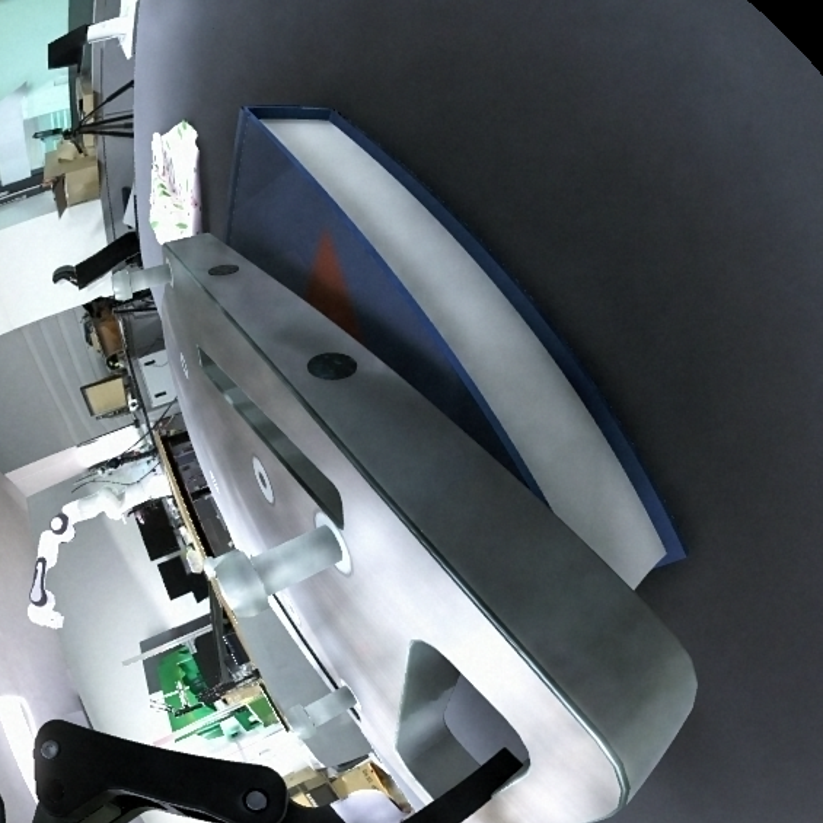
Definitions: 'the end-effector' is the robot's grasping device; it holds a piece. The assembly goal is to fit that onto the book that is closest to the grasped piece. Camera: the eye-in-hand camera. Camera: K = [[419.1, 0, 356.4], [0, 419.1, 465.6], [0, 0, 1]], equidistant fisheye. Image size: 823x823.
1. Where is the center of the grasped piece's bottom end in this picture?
(293,483)
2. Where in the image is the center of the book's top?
(299,481)
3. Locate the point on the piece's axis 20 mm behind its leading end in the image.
(247,502)
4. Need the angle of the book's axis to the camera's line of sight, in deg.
72
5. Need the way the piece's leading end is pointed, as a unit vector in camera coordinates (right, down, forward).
[0.83, -0.35, 0.42]
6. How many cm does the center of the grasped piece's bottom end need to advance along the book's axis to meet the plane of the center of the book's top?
1.0 cm
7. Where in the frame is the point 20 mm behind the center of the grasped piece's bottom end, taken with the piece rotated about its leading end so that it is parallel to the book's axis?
(247,502)
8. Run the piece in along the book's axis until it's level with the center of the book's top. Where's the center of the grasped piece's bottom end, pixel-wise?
(314,475)
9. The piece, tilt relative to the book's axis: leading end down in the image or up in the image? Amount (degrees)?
0°
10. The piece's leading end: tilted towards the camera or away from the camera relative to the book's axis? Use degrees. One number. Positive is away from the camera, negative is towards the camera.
-1
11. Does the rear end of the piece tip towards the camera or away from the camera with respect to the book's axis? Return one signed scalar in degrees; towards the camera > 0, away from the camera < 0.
-1
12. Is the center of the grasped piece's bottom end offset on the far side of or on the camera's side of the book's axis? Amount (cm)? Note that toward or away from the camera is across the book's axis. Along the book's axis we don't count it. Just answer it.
2.2 cm to the camera's side
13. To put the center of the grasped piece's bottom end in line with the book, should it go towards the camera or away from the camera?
away
